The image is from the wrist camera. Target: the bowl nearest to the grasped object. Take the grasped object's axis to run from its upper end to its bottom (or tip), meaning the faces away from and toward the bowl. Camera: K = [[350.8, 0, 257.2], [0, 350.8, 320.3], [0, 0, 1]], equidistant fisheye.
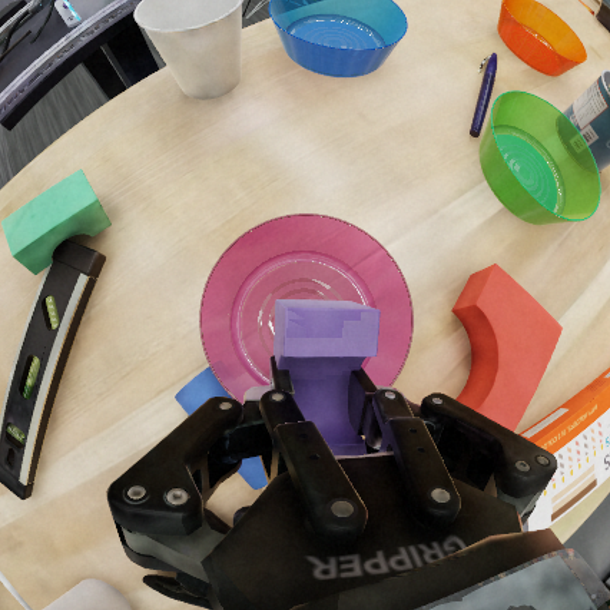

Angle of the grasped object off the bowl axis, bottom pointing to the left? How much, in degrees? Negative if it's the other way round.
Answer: 8
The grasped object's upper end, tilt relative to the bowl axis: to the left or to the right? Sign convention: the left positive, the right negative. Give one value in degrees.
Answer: -8
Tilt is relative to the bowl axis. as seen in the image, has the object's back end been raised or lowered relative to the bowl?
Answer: it's been lowered.
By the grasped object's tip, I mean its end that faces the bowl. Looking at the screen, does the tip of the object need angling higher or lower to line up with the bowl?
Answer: Lower
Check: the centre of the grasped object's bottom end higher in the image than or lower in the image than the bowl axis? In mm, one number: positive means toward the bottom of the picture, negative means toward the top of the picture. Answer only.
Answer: 30
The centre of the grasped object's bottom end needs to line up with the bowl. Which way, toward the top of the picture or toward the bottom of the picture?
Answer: Up
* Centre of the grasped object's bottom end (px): (310, 375)
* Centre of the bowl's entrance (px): (308, 317)
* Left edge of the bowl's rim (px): (201, 318)
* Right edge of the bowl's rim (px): (412, 316)
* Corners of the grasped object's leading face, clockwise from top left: (275, 298), (351, 300), (338, 441), (269, 443)
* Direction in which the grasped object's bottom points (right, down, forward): [-0.05, -0.14, 0.99]
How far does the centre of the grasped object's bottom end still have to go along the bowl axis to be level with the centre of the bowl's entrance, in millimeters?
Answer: Hard to tell from nearly end-on: about 9 to 29 mm. A side view would settle it.
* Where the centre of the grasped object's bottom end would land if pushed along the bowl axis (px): (308, 374)
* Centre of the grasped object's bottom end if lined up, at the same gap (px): (309, 314)
